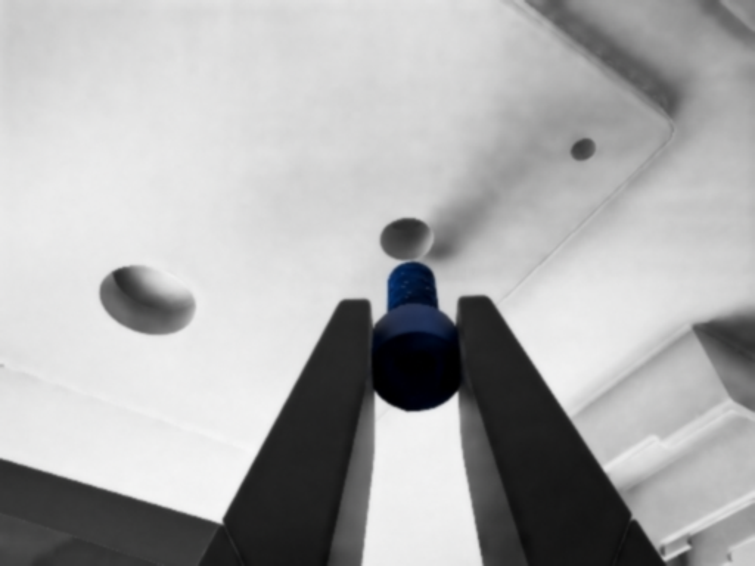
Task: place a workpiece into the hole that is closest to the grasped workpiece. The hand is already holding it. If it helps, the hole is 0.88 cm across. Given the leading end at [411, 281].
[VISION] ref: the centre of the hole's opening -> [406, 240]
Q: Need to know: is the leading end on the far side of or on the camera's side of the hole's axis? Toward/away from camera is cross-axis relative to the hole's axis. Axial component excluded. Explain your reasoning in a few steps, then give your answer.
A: Leading end at [411, 281], hole at [406, 240]
Gap along the axis ≈ 5.4 mm
Pushed straight in, it lands at [409, 262]
Its miss has a component of 22.4 px away from the camera
Scale that way ≈ 4.54 px/mm
Offset = 22.4 / 4.54 = 4.9 mm
=> far side
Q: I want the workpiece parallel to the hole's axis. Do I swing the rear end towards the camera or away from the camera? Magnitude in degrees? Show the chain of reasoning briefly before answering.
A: If it were straight, the workpiece would be seen about 41° from end-on
It's seen about 25° from end-on
Its rear end leans 41 - 25 = 16° towards the camera, so its leading end points away from the camera
=> 16° away
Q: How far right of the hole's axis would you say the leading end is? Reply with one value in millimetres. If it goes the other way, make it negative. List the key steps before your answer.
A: Leading end at [411, 281], hole at [406, 240]
Gap along the axis ≈ 5.4 mm
Pushed straight in, it lands at [409, 262]
Its miss has a component of 1.4 px right
Scale that way ≈ 5.75 px/mm
Offset = 1.4 / 5.75 = 0.2 mm
=> 0.2
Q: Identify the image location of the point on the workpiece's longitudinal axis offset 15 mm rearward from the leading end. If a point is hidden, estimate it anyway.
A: [413, 324]
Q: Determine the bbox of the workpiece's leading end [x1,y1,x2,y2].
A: [387, 260, 435, 303]
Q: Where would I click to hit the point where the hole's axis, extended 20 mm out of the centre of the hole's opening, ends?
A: [412, 321]
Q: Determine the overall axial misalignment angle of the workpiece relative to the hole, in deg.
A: 15
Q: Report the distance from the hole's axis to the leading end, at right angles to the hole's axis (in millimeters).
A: 4.9
